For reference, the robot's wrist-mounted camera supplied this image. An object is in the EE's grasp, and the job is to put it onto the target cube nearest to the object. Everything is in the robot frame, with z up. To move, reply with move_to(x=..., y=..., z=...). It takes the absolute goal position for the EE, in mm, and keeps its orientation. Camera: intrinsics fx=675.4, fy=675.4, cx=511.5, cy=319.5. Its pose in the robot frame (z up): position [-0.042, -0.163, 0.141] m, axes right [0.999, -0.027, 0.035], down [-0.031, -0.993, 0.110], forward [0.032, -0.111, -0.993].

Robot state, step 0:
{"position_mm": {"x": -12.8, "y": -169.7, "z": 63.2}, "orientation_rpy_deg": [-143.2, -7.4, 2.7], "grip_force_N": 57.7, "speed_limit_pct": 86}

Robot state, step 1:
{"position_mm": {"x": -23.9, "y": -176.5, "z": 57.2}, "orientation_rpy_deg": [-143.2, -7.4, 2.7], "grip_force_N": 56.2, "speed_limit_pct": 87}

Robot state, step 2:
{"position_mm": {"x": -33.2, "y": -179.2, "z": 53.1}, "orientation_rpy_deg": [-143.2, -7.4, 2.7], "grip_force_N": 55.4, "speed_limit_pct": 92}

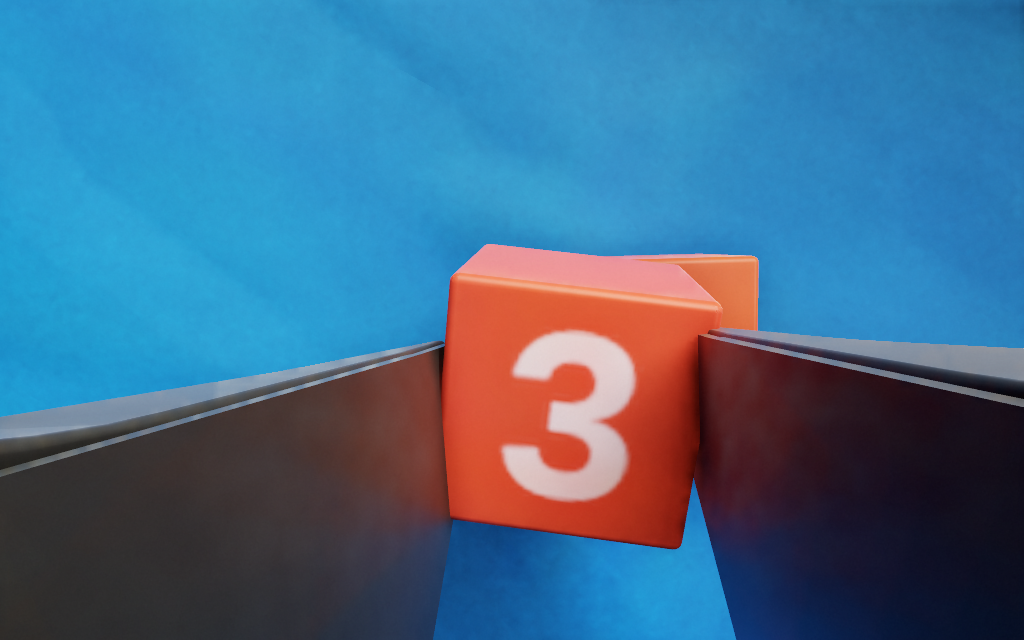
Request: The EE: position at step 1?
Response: {"x": -23.9, "y": -176.5, "z": 57.2}
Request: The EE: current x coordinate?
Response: -33.2 mm
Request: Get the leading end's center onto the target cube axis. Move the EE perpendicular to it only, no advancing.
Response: move_to(x=-16.1, y=-180.8, z=53.1)
